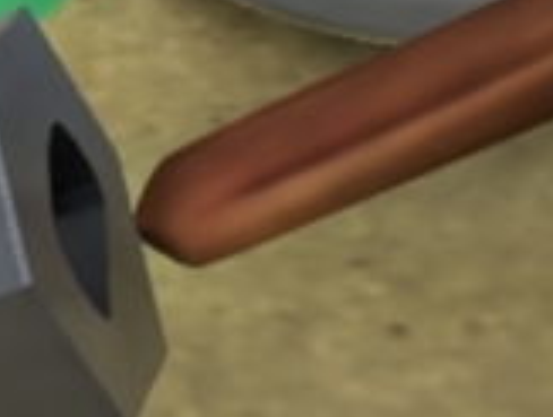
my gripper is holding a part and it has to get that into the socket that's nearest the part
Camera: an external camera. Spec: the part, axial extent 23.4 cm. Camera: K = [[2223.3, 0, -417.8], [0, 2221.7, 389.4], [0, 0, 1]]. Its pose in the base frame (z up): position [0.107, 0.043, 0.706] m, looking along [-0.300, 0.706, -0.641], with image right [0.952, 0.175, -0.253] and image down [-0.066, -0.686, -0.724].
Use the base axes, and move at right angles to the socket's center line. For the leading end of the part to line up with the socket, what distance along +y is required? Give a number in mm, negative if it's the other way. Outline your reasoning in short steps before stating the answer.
Move down in the image ≈ -2.9 mm, along [0.25, -0.60, -0.76]
Move farther from the camera ≈ -6.4 mm, along [0.18, 0.80, -0.57]
y: -2.9 × -0.6 + -6.4 × 0.8 = -3.4 mm
Answer: -3.4
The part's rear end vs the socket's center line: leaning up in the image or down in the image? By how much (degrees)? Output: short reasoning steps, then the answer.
Leading end at (139, 229)
20 mm back along its center line: (370, 125)
If it were straight, that would be at (380, 148)
The difference has a component of 24.3 px up in the image
At about 12.69 px/mm, that's 24.3 / 12.69 = 1.9 mm
Its rear end leans asin(1.9 / 20) = 5° that way, so its leading end points down in the image
Answer: 5° up
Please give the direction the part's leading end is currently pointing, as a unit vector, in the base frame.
[-0.92, -0.04, -0.39]
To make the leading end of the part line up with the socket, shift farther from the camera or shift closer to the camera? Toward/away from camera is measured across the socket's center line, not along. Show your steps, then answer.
Leading end at (139, 229), socket at (78, 213)
Gap along the axis ≈ 2.6 mm
Pushed straight in, it lands at (109, 239)
Its miss has a component of 20.9 px farther from the camera
Scale that way ≈ 3.29 px/mm
Offset = 20.9 / 3.29 = 6.4 mm
Answer: Closer
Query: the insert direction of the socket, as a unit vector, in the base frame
[-0.95, 0.00, -0.31]
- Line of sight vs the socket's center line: 74°
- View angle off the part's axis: 75°
